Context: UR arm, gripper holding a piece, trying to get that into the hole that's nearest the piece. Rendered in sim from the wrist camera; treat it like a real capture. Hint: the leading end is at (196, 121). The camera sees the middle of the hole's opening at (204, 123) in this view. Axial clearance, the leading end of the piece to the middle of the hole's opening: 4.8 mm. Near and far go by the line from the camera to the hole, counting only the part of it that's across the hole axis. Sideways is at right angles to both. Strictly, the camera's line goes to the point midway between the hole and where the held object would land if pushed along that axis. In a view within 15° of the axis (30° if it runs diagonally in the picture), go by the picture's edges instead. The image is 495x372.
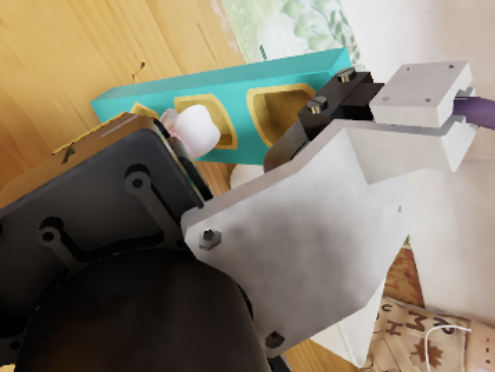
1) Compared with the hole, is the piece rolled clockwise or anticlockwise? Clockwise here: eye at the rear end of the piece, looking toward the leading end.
anticlockwise
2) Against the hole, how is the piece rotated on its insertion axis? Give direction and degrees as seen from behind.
Anticlockwise 5°
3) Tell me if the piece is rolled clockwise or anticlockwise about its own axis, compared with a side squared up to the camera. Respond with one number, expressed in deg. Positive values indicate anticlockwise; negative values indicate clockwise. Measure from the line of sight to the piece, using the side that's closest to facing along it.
-24
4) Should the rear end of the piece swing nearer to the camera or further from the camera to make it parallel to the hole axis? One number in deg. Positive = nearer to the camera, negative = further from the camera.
5
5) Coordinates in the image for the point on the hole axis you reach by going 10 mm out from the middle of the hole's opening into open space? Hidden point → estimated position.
(195, 132)
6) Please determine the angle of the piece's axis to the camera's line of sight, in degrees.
58°
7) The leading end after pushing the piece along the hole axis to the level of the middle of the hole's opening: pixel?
(201, 117)
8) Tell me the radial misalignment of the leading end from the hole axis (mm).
4.5 mm
